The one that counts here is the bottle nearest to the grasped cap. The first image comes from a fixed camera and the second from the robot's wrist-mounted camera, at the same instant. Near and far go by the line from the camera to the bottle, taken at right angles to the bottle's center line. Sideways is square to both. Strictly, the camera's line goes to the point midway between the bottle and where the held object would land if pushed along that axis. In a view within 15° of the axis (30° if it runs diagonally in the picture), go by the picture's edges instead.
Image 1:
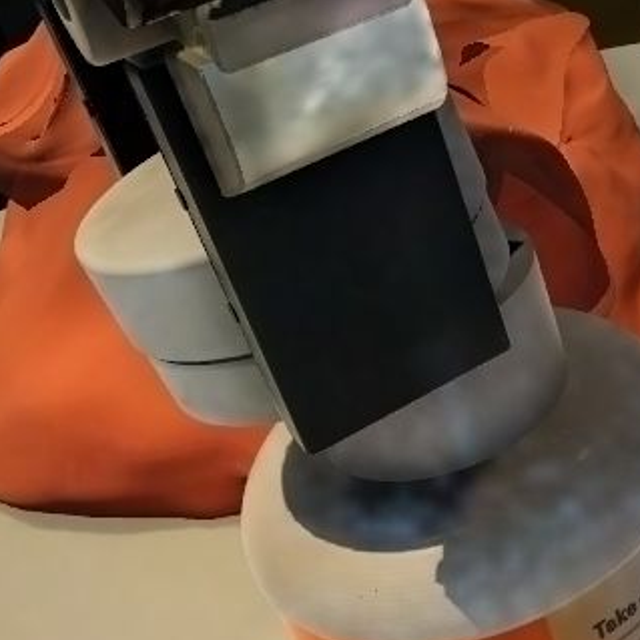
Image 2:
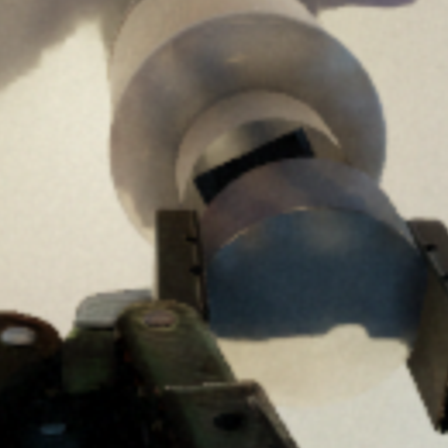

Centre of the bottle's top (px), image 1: [403, 282]
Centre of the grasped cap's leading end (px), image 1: [342, 308]
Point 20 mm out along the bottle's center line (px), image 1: [346, 125]
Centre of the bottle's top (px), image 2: [270, 202]
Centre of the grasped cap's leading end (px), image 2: [298, 255]
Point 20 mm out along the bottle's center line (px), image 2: [290, 251]
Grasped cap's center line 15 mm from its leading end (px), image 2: [309, 302]
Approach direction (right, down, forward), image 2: [-0.01, -0.31, 0.95]
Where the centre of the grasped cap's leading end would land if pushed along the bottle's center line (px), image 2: [295, 247]
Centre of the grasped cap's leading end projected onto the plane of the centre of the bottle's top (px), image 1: [352, 333]
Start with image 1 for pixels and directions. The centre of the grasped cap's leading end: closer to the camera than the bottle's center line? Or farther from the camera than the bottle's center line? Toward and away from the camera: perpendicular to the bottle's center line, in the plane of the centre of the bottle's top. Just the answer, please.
Closer
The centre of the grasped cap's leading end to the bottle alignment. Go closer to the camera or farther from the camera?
Farther
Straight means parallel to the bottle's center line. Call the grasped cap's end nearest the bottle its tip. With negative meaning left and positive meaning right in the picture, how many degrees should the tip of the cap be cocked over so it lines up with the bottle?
-5°
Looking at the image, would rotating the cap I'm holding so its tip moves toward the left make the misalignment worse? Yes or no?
No
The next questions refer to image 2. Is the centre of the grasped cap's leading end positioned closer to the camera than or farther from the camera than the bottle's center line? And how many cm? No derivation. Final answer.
Farther, 1.02 cm
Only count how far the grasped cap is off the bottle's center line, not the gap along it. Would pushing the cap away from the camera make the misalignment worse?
Yes
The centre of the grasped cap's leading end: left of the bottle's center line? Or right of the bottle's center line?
Right
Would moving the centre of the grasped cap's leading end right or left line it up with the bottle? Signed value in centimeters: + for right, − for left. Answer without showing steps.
-0.10
